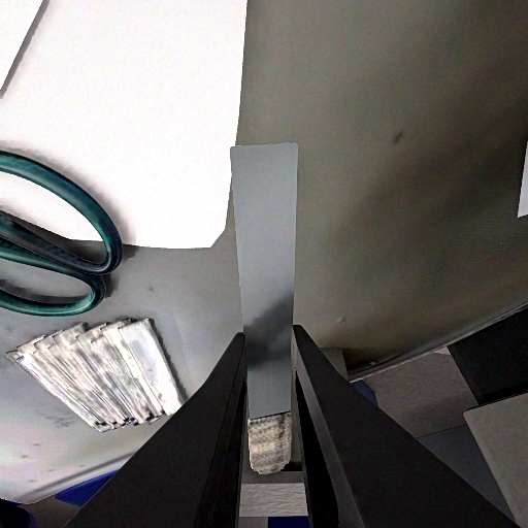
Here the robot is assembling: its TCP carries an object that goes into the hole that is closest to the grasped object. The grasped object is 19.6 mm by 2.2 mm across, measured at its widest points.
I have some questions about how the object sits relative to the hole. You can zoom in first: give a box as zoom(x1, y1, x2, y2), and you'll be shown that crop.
zoom(230, 370, 380, 520)
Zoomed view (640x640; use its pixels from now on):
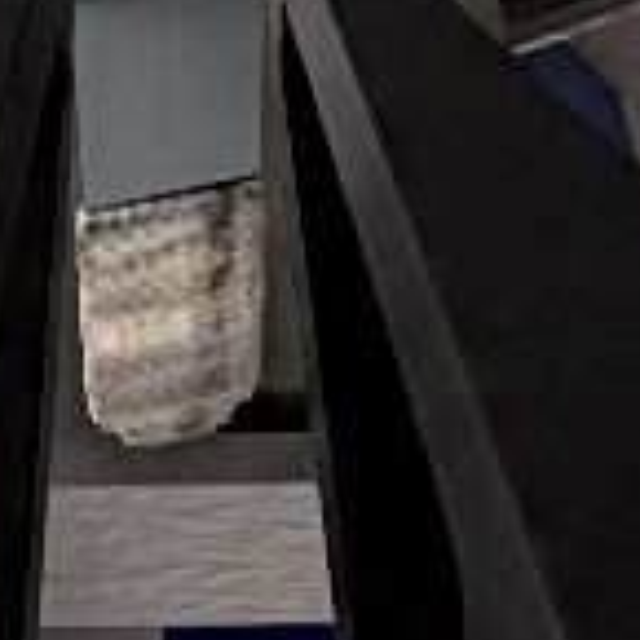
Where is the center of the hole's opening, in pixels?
(287, 406)
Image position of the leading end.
(176, 431)
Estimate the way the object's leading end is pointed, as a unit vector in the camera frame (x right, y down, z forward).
[0.02, 0.86, 0.51]
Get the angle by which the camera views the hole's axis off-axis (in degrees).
20 degrees
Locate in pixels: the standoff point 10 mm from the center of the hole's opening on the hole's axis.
(289, 372)
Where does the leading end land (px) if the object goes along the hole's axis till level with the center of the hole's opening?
(178, 469)
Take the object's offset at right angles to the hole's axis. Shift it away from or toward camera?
Away
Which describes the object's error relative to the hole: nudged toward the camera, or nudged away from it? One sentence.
It's nudged toward the camera.
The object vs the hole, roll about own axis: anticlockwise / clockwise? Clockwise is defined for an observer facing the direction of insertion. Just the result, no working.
Anticlockwise
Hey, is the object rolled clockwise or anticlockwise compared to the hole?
Anticlockwise
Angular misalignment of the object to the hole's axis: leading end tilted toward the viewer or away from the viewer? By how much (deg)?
Toward, 8 degrees
